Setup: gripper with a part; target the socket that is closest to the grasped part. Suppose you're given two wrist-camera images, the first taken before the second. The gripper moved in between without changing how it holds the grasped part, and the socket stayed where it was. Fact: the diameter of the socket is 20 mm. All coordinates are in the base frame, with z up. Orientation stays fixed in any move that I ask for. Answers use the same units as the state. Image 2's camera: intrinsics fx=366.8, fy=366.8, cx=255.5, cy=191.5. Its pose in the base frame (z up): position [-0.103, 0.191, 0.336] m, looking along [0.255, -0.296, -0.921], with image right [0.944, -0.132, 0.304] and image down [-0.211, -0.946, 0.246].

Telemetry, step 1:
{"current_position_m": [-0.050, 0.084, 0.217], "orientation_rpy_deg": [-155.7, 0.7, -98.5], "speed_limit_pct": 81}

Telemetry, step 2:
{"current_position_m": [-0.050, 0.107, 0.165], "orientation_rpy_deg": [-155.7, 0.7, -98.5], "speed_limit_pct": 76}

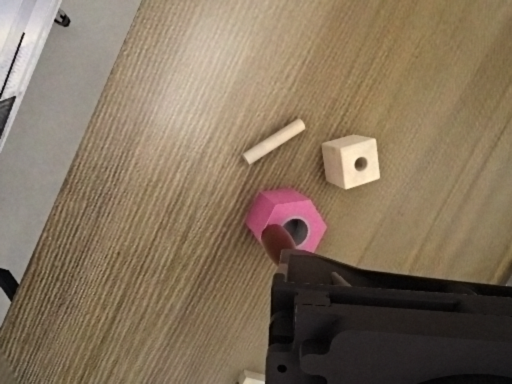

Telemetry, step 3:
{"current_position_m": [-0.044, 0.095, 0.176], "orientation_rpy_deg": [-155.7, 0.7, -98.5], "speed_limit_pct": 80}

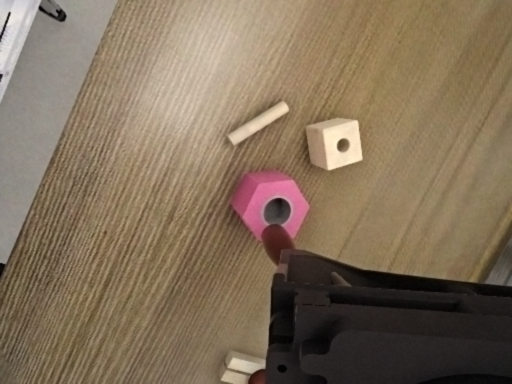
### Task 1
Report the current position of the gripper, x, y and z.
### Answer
[-0.044, 0.095, 0.176]
